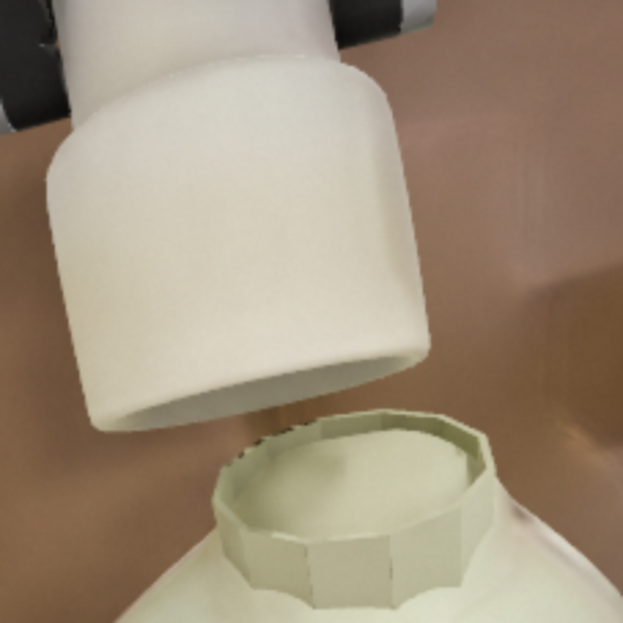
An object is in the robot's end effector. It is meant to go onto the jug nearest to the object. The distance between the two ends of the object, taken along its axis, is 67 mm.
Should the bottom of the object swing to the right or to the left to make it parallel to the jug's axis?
Left
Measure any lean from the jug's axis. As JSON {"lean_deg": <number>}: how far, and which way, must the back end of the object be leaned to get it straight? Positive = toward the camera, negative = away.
{"lean_deg": 24}
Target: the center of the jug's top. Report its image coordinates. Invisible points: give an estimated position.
(348, 468)
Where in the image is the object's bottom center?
(259, 398)
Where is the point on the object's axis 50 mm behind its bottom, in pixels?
(197, 53)
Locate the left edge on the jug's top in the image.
(211, 491)
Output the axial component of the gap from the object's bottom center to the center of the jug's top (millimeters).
15.6 mm
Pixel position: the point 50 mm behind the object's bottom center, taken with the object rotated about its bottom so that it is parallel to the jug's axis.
(194, 8)
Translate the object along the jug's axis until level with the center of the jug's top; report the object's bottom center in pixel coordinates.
(273, 481)
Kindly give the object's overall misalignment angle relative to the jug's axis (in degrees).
24°
